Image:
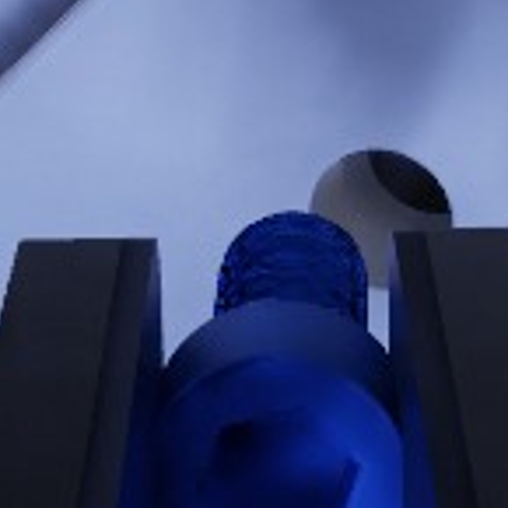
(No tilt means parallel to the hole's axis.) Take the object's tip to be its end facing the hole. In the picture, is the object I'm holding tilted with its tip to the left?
Yes
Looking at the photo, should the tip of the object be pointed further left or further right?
It should be pointed further right.
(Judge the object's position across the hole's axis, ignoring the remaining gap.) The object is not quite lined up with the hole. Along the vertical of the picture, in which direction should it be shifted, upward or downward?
Downward
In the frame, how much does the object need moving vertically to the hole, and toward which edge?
3 mm, toward the bottom edge
